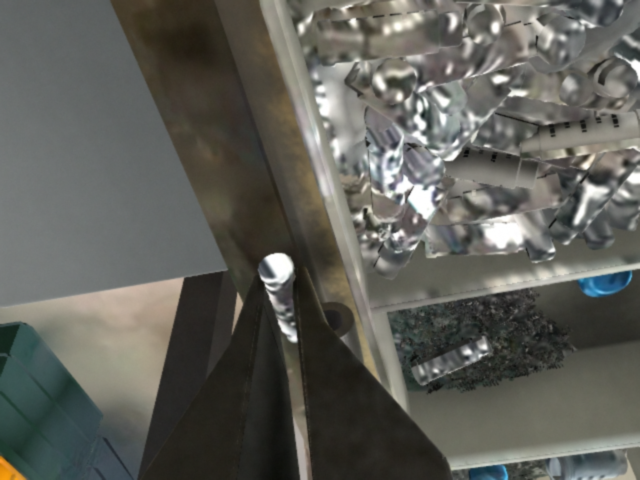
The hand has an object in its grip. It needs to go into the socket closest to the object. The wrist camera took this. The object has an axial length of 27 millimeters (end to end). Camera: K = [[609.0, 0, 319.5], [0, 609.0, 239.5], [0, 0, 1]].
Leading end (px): (298, 334)
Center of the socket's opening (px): (328, 321)
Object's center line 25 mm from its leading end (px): (276, 270)
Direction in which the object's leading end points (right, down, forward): [0.19, 0.74, 0.65]
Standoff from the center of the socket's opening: 0.005 m
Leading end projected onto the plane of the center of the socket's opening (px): (301, 345)
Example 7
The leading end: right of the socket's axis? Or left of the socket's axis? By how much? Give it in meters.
Left, 0.009 m
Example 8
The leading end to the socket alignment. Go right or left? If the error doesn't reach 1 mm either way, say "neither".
Right
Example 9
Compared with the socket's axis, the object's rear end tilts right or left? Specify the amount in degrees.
Left, 1°
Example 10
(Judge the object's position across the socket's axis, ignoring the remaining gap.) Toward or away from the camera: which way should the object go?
Away from the camera
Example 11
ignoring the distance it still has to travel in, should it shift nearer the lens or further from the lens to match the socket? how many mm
further from the lens, 6 mm
